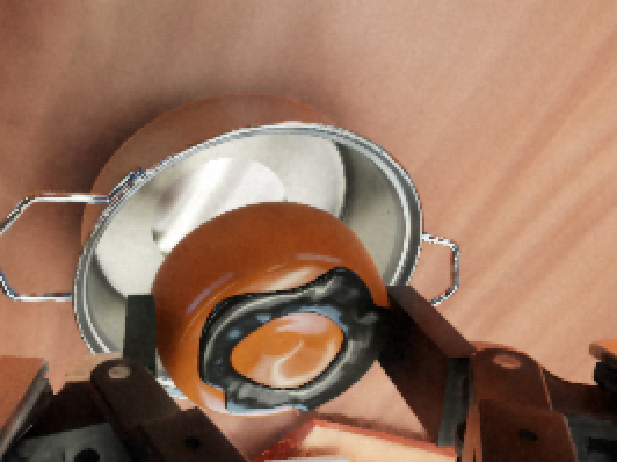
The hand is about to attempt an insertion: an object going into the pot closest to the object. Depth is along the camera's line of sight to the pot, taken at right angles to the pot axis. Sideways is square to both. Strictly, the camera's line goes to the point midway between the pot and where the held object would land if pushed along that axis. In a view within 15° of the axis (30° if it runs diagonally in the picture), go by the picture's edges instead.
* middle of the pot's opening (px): (249, 284)
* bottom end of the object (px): (251, 284)
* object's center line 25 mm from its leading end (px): (282, 351)
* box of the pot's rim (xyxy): [77, 128, 416, 396]
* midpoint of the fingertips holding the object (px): (263, 316)
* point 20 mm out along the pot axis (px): (274, 336)

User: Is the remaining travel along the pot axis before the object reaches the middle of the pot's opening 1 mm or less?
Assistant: yes
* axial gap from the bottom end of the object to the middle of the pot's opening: 0.3 mm
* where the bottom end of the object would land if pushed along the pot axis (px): (251, 283)
